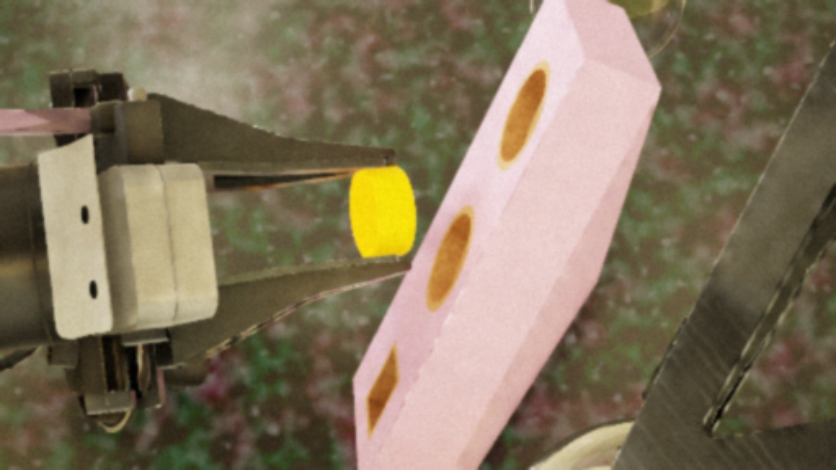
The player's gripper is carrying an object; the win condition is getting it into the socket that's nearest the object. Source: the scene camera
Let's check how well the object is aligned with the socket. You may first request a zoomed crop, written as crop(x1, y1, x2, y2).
crop(280, 90, 550, 360)
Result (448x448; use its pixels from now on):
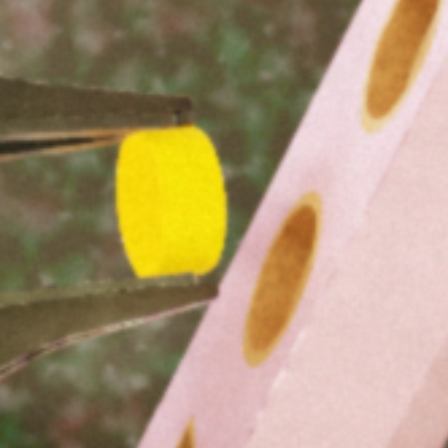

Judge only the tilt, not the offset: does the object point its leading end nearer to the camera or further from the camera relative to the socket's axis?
further

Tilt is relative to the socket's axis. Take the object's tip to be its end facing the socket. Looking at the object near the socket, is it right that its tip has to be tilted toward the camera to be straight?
Yes

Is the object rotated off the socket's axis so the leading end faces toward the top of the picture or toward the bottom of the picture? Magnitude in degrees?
24.1 deg up
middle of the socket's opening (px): [282, 278]
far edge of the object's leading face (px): [177, 195]
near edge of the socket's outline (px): [301, 286]
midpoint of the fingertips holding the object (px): [193, 201]
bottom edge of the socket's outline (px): [254, 352]
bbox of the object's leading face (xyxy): [177, 125, 228, 273]
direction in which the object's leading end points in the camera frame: [0.93, -0.09, 0.34]
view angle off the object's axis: 70.3 deg
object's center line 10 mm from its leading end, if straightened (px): [154, 181]
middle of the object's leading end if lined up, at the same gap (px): [187, 243]
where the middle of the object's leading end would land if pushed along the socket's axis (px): [296, 234]
